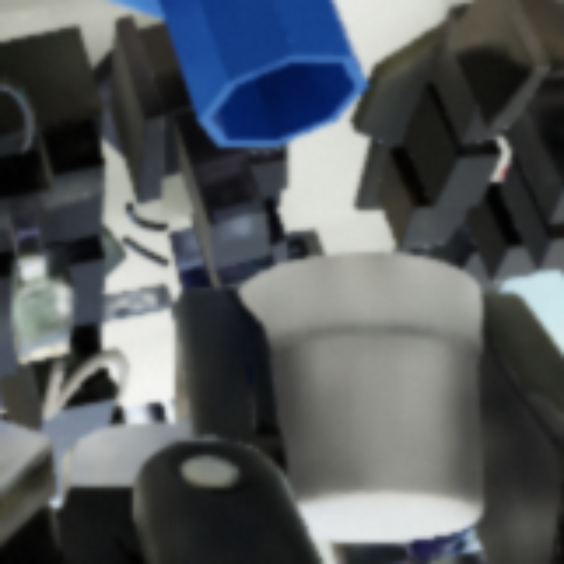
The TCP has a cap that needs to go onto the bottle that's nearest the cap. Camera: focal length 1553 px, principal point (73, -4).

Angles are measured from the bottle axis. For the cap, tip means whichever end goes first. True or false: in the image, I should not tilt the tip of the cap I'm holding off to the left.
False
